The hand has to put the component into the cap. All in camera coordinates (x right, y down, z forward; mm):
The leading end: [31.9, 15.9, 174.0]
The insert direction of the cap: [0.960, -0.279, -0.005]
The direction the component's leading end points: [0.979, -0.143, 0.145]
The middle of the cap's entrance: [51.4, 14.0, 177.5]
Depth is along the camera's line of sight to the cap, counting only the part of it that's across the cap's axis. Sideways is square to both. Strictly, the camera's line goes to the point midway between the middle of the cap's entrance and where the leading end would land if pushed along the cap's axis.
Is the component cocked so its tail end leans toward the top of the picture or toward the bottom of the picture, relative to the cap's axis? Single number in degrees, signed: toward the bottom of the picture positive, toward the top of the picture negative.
-6
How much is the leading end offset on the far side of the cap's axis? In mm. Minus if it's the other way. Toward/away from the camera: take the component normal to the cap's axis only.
-4
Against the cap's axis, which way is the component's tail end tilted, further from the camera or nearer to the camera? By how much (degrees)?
Nearer, 10 degrees
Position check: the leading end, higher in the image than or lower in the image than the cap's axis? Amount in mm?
Higher, 3 mm
